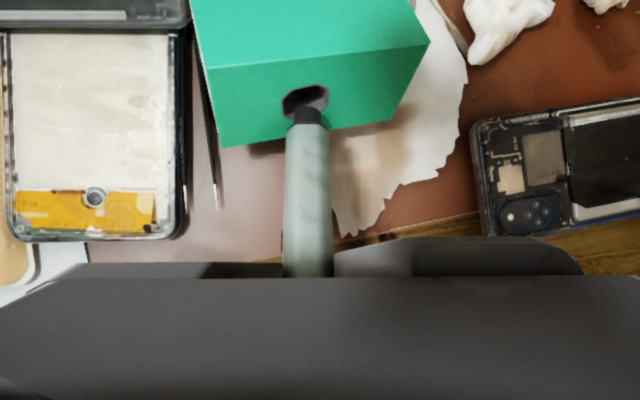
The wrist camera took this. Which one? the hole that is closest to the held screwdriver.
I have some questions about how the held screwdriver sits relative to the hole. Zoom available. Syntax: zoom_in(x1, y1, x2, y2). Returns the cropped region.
zoom_in(210, 70, 430, 290)
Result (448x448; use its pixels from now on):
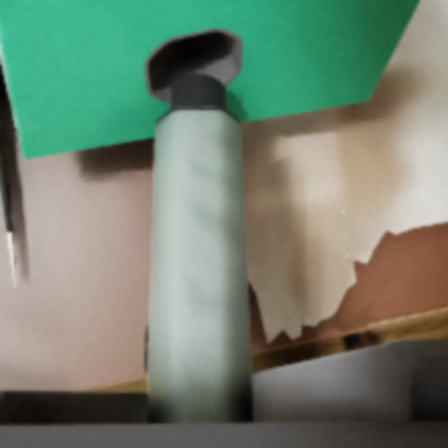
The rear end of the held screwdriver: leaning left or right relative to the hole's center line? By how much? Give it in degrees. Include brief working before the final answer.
Leading end at (198, 91)
50 mm back along its center line: (199, 314)
If it were straight, that would be at (276, 313)
The difference has a component of 71.0 px left
At about 5.76 px/mm, that's 71.0 / 5.76 = 12.3 mm
Its rear end leans asin(12.3 / 50) = 14° that way, so its leading end points right
So: Left, 14 degrees
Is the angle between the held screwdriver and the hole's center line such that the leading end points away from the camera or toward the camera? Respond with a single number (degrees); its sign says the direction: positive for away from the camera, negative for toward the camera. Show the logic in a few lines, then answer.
If it were straight, the held screwdriver would be seen about 55° from end-on
It's seen about 47° from end-on
Its rear end leans 55 - 47 = 8° toward the camera, so its leading end points away from the camera
So: 8
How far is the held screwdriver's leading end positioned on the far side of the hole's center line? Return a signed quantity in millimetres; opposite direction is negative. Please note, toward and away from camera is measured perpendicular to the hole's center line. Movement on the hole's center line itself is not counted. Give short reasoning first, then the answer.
Leading end at (198, 91), hole at (194, 67)
Gap along the axis ≈ 1.4 mm
Pushed straight in, it lands at (196, 85)
Its miss has a component of 17.3 px away from the camera
Scale that way ≈ 3.06 px/mm
Offset = 17.3 / 3.06 = 5.7 mm
So: 5.7
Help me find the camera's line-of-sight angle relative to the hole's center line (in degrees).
53 degrees
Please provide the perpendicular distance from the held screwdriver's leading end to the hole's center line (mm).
5.7 mm
